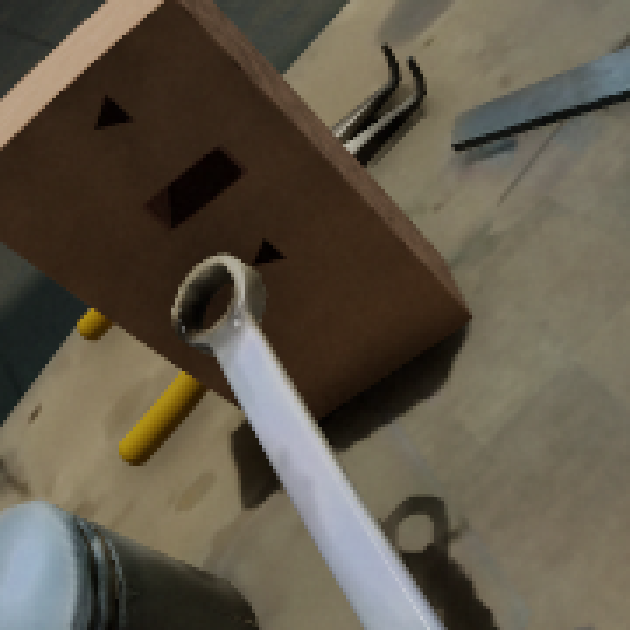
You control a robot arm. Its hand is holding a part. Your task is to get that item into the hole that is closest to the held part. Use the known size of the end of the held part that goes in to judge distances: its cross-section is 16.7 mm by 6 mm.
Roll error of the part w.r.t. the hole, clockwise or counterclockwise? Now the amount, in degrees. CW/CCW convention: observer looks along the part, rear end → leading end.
Counterclockwise, 3°
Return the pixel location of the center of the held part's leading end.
(203, 276)
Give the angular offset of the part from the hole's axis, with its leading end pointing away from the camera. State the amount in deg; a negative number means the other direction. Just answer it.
0
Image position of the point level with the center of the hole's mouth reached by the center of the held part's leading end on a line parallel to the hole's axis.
(191, 192)
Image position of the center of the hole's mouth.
(194, 189)
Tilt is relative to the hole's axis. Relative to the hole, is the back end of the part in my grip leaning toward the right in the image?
Yes
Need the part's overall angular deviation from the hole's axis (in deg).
13°
